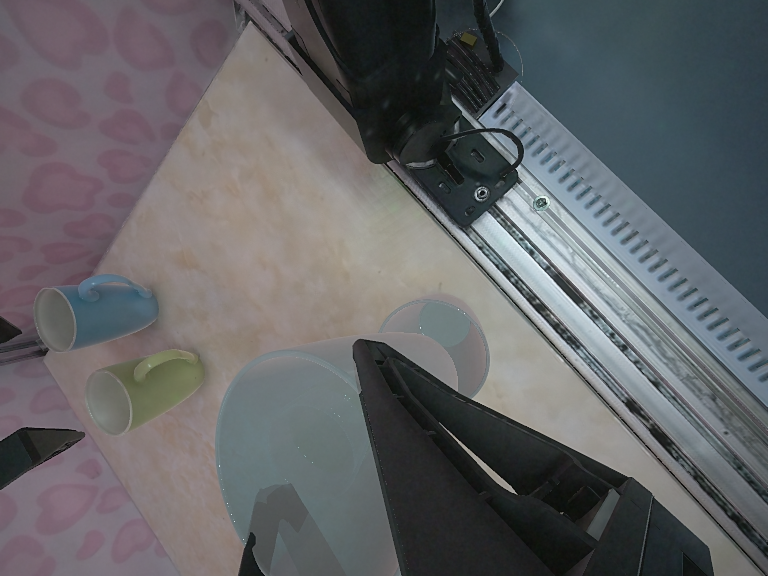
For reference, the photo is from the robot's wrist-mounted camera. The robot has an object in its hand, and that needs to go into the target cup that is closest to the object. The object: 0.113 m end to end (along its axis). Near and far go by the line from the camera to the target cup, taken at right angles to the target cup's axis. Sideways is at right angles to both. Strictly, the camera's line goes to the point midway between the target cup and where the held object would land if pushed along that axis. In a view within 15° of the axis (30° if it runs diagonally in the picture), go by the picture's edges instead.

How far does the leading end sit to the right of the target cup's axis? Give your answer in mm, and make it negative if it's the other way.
-3.1
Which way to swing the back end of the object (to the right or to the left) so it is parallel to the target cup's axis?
Right
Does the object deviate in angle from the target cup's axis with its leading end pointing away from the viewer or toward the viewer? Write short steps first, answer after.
Leading end at (414, 375)
50 mm back along its center line: (382, 403)
If it were straight, that would be at (395, 415)
The difference has a component of 2.9 px toward the viewer
At about 1.74 px/mm, that's 2.9 / 1.74 = 1.7 mm
Its back end leans asin(1.7 / 50) = 2° that way, so its leading end points away from the viewer
Final answer: Away
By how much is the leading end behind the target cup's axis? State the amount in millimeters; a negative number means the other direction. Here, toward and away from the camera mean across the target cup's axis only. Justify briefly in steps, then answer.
Leading end at (414, 375), target cup at (429, 356)
Gap along the axis ≈ 10.9 mm
Pushed straight in, it lands at (417, 369)
Its miss has a component of 17.0 px away from the viewer
Scale that way ≈ 1.33 px/mm
Offset = 17.0 / 1.33 = 12.8 mm
Final answer: 12.8
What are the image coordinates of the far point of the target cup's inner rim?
(408, 400)
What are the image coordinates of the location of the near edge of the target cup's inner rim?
(451, 307)
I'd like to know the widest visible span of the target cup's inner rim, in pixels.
112
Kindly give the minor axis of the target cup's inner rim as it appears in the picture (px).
102
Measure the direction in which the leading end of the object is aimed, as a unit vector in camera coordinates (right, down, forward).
[0.43, 0.00, 0.90]
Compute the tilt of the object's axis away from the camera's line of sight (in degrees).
26
